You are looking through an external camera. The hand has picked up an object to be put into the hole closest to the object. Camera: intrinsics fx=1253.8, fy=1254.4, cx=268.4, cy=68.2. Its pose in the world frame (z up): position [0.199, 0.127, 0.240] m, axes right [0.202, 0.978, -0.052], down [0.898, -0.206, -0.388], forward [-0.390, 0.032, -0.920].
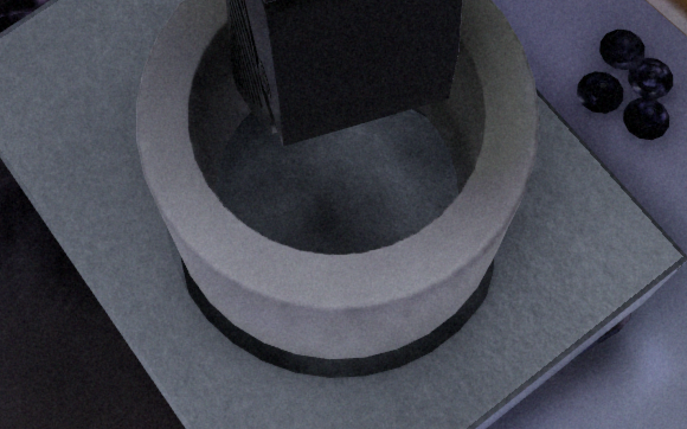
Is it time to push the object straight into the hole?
Yes. It's lined up and straight, so guide it straight in.
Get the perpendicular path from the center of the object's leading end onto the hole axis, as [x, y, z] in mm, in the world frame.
[0.2, 0.0, 0.0]
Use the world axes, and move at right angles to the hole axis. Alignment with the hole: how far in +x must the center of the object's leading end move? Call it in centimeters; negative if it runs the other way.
0.02
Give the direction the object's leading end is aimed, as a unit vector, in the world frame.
[-0.01, 0.00, -1.00]
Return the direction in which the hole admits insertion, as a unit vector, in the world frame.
[0.00, 0.00, -1.00]
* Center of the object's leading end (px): (336, 191)
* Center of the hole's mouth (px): (336, 203)
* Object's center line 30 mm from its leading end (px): (335, 140)
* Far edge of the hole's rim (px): (335, 46)
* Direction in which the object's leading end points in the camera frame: [0.05, 0.38, 0.92]
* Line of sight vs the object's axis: 17°
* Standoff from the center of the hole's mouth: 0.75 cm
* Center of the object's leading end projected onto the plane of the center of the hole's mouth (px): (336, 202)
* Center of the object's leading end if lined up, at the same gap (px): (336, 192)
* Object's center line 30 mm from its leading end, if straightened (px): (335, 138)
